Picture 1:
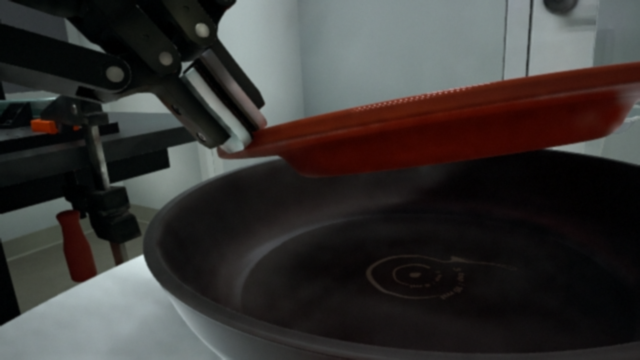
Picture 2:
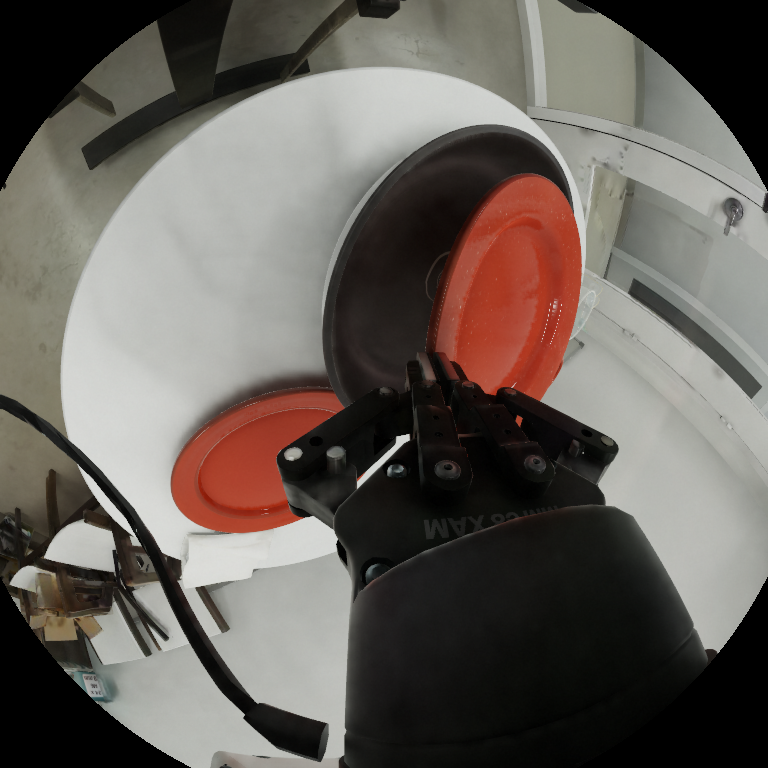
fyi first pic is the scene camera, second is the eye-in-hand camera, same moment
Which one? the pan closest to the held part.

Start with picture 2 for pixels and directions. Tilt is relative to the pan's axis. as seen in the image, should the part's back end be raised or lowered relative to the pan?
it should be lowered.

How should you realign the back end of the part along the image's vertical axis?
Tilt it down

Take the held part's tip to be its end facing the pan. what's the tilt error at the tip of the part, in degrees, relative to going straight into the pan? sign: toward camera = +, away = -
-2°

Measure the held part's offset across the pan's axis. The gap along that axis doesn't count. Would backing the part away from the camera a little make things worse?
Yes

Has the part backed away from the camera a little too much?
Yes

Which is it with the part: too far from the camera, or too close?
Too far from the camera, 15.0 mm.
